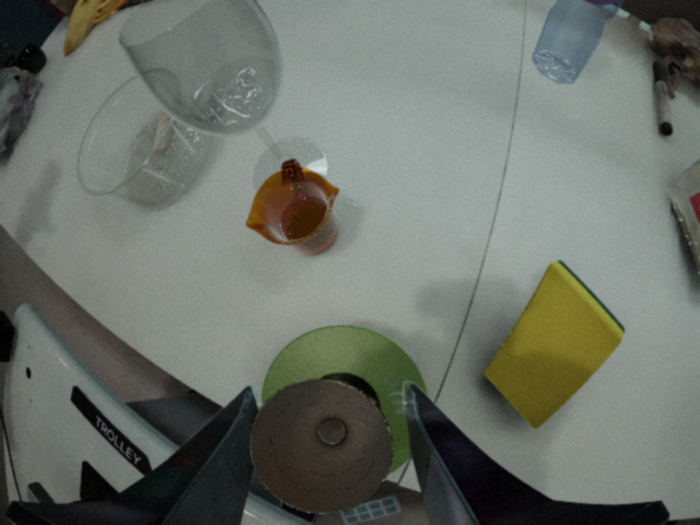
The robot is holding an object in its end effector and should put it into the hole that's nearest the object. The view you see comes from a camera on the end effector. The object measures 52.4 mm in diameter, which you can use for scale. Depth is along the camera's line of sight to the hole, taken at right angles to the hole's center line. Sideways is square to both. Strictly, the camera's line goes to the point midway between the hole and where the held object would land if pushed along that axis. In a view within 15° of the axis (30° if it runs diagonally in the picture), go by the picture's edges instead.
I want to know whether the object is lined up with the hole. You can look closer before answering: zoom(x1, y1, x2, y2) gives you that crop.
zoom(200, 295, 430, 525)
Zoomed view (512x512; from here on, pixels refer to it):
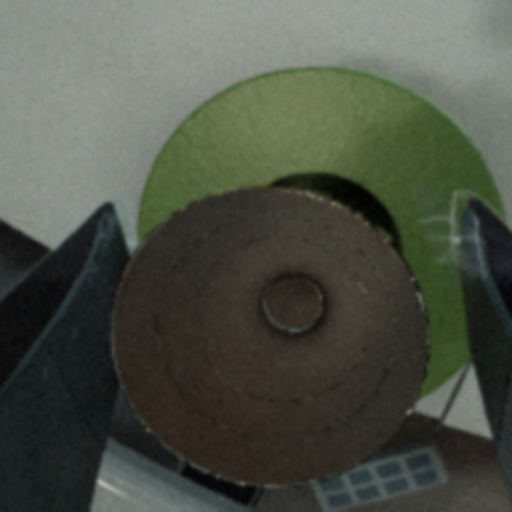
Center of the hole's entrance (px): [315, 255]
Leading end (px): [313, 275]
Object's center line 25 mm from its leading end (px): [309, 282]
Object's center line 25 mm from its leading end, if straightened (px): [298, 300]
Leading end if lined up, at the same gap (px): [311, 261]
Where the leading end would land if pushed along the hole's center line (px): [317, 269]

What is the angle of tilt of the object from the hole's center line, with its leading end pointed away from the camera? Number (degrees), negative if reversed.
14

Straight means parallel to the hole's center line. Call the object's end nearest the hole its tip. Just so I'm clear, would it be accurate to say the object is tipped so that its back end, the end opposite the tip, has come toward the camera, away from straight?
Yes

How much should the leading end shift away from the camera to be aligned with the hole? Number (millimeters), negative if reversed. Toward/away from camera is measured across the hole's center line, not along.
-3

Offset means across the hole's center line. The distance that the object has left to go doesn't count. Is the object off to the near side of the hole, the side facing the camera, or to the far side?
far
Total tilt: 14°
